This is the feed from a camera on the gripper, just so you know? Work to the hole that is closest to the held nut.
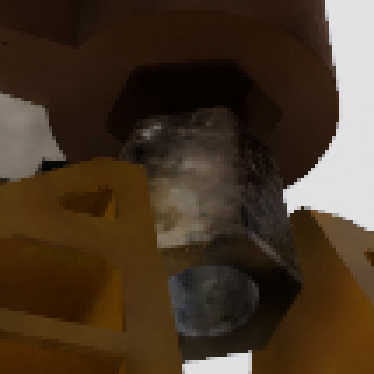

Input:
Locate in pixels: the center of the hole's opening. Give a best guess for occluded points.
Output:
(193, 120)

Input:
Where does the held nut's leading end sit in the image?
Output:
(192, 170)

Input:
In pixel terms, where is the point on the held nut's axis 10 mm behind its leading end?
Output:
(199, 235)

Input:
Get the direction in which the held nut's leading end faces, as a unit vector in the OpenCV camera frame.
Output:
[-0.09, -0.48, 0.87]

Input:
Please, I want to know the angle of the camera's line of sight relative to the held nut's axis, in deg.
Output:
42.7 degrees

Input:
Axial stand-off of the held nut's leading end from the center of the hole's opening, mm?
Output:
2.5 mm

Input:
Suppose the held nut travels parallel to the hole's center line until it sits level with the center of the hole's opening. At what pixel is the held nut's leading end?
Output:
(192, 153)

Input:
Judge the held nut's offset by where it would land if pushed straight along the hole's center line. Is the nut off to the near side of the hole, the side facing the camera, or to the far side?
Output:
far

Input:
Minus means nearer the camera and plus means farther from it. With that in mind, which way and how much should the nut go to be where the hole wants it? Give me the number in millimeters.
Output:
-5.7 mm

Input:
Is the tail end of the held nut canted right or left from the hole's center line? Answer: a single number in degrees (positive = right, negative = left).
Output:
+5.3

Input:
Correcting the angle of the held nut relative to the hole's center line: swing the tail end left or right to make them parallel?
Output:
left

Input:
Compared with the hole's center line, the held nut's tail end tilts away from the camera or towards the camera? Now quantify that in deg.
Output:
towards, 7.1 degrees

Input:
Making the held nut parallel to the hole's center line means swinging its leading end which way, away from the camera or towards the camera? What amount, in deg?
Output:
towards, 7.1 degrees
